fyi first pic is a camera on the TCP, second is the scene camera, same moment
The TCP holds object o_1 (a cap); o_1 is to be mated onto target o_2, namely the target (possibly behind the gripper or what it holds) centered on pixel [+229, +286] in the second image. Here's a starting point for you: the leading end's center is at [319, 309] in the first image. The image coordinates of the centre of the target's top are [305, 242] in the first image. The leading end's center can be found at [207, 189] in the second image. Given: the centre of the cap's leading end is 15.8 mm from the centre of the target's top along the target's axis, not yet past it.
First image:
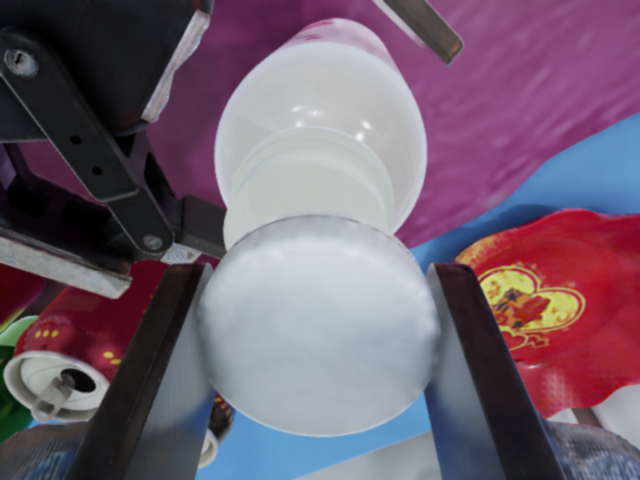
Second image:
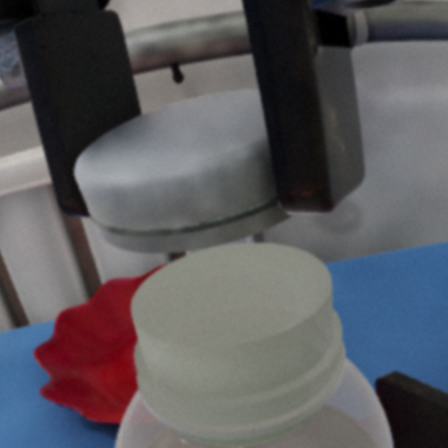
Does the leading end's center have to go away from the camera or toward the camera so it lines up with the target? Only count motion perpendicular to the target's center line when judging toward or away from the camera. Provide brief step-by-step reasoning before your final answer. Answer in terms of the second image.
The second image: leading end at [207, 189], target at [229, 286]
The first image: leading end at [319, 309], target at [305, 242]
Let g be the gap along the axis, d the offset away from the second image's camera, and s the offset to the right in the second image
s ≈ -0.5 mm
In the second image it looks 16.7 mm out along the axis: 0.88 g + 0.48 d = 16.7
In the first image it looks 4.4 mm across the axis (right is positive): 0.67 d - 0.74 s = 4.4
Solving: g = 15.7 mm, d = 6.0 mm
Answer: Toward
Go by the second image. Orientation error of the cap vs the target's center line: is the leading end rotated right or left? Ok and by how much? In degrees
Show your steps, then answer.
Leading end at [207, 189]
10 mm back along its center line: [191, 135]
If it were straight, that would be at [195, 133]
The difference has a component of 4.3 px left
At about 6.22 px/mm, that's 4.3 / 6.22 = 0.7 mm
Its tail end leans asin(0.7 / 10) = 4° that way, so its leading end points right
Answer: Right, 4 deg
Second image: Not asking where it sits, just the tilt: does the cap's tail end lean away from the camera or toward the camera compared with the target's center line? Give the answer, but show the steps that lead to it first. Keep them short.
Leading end at [207, 189]
10 mm back along its center line: [191, 135]
If it were straight, that would be at [195, 133]
The difference has a component of 1.2 px toward the camera
At about 1.16 px/mm, that's 1.2 / 1.16 = 1.0 mm
Its tail end leans asin(1.0 / 10) = 6° that way, so its leading end points away from the camera
Answer: Toward
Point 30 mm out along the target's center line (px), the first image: [289, 350]
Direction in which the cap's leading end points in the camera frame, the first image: [0.05, -0.41, 0.91]
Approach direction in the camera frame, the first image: [0.05, -0.52, 0.85]
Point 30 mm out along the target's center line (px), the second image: [194, 113]
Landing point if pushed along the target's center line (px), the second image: [223, 271]
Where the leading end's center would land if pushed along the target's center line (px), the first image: [323, 260]
